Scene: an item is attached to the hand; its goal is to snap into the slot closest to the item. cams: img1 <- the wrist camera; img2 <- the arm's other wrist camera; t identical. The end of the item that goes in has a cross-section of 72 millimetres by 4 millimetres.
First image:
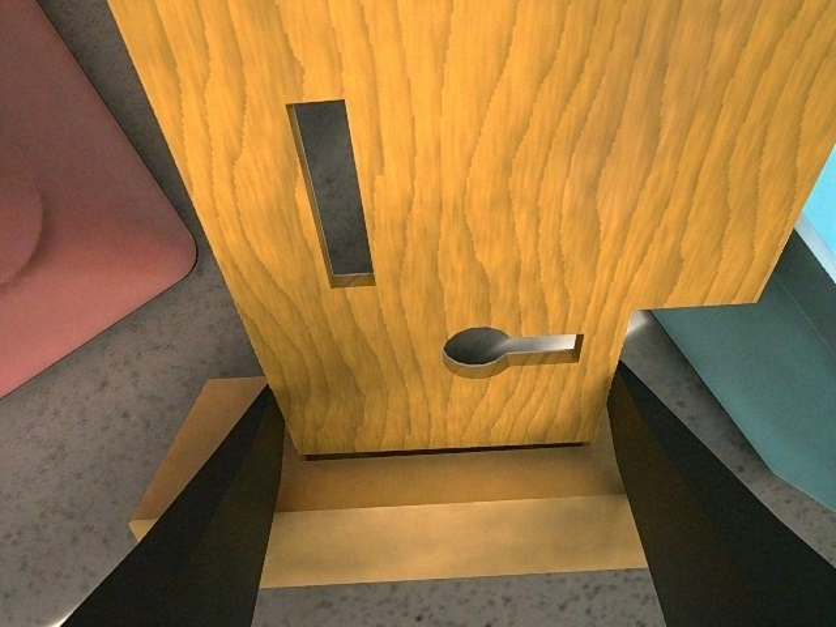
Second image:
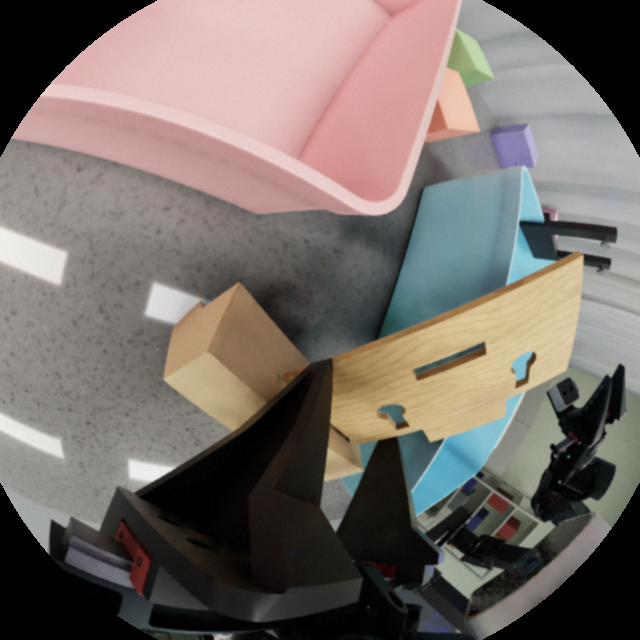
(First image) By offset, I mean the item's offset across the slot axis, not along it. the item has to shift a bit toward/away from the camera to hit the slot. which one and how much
away, 2.2 mm
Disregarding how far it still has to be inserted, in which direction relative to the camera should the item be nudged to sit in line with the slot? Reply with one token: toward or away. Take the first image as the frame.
away
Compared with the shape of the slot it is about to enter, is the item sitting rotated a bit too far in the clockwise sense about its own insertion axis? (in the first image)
Yes
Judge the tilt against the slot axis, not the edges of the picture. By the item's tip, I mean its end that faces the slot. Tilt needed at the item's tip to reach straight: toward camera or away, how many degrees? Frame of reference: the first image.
Toward, 10°
